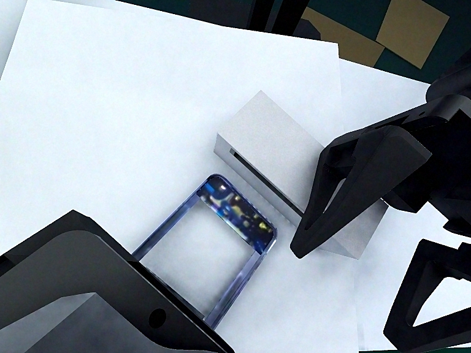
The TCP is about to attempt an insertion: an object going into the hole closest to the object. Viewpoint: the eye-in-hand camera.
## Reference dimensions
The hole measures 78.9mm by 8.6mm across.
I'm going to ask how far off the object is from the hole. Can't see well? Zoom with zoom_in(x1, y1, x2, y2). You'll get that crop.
zoom_in(140, 140, 340, 340)
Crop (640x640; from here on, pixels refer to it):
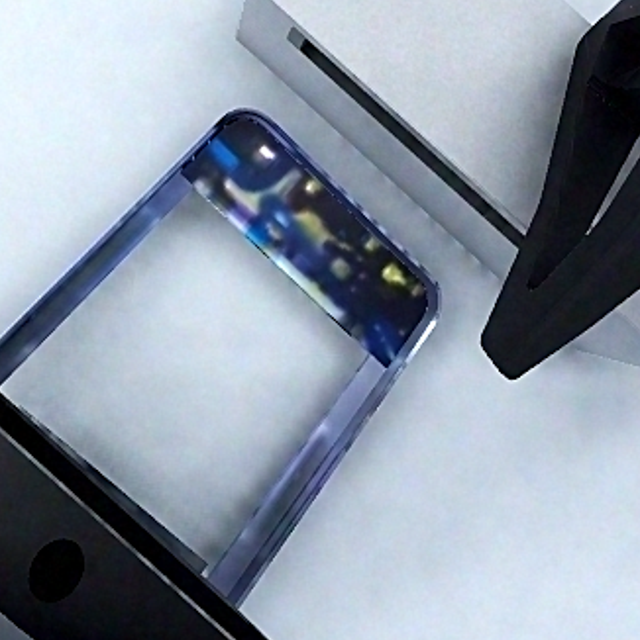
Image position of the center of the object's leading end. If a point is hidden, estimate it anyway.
(347, 197)
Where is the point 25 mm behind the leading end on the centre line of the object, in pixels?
(286, 270)
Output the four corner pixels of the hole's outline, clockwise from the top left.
(305, 37), (559, 267), (538, 266), (298, 49)
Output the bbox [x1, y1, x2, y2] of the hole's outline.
[298, 37, 559, 267]
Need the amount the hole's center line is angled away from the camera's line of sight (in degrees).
69
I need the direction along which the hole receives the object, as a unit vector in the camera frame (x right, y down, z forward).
[0.65, -0.71, 0.28]
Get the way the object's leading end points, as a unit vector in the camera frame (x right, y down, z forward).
[0.64, -0.68, 0.36]
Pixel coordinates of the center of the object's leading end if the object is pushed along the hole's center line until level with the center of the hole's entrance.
(382, 156)
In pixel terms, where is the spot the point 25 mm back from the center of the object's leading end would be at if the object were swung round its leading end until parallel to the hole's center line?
(286, 270)
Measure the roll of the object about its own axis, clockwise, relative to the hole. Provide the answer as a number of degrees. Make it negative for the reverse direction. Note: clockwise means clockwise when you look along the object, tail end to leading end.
5
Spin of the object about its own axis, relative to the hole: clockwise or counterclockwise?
clockwise
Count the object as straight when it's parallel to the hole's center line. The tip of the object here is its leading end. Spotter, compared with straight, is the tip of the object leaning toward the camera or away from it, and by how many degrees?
Away from the camera, 5°
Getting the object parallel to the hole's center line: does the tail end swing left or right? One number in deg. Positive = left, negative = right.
0
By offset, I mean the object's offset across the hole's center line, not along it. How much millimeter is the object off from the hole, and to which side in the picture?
8.0 mm to the left
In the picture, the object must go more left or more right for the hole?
More right
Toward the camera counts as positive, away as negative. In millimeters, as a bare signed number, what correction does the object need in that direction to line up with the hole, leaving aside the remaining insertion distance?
21.3
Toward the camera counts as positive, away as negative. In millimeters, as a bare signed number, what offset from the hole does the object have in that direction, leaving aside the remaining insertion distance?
-21.3
